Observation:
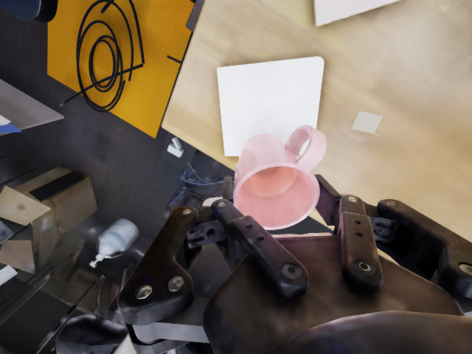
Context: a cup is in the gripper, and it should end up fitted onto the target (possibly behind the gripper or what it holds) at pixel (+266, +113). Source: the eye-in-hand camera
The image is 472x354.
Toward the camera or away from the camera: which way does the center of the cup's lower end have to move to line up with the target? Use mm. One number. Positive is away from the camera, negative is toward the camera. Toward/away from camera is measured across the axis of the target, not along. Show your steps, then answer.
Leading end at (263, 155), target at (266, 113)
Gap along the axis ≈ 26.4 mm
Pushed straight on, it lands at (266, 145)
Its miss has a component of 30.8 px away from the camera
Scale that way ≈ 0.95 px/mm
Offset = 30.8 / 0.95 = 32.4 mm
=> -32.4

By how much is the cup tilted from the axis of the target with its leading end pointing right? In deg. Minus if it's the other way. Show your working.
Leading end at (263, 155)
50 mm back along its center line: (272, 187)
If it were straight, that would be at (256, 181)
The difference has a component of 17.0 px right
At about 1.31 px/mm, that's 17.0 / 1.31 = 13.0 mm
Its back end leans asin(13.0 / 50) = 15° that way, so its leading end points left
=> -15
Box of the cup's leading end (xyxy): [239, 132, 287, 175]
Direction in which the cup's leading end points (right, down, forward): [-0.03, -0.56, 0.83]
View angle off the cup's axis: 30°
